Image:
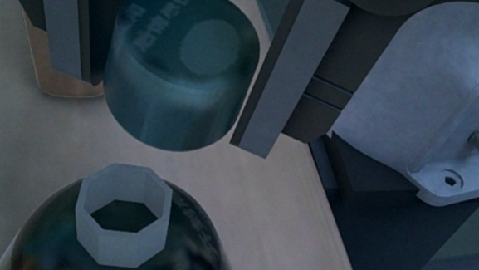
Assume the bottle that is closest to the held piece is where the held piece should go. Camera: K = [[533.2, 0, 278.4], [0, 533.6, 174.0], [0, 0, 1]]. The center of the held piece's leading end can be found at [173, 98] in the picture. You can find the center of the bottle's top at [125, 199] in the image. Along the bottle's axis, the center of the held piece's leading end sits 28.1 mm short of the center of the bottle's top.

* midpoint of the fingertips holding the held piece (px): [189, 53]
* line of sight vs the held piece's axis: 43 deg
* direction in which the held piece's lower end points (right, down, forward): [-0.33, 0.55, 0.77]
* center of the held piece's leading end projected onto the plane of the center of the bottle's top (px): [160, 192]
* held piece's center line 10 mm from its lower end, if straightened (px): [179, 52]
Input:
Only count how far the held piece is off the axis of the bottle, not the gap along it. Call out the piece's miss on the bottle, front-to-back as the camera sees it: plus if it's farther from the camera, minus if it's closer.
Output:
+2 mm
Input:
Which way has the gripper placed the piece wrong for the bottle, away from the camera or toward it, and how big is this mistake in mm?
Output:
Away from the camera, 2 mm.
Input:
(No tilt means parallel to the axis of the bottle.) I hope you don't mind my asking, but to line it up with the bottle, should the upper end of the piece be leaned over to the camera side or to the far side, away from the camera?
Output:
Far side
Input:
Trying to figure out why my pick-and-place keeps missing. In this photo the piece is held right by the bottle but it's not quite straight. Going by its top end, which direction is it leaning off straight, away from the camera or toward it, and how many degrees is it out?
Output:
Toward the camera, 4°
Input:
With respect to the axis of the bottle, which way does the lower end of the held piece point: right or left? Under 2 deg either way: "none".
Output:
left
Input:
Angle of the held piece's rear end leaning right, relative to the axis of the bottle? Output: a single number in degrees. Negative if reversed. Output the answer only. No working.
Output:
5
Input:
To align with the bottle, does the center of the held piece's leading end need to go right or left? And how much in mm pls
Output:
7 mm left
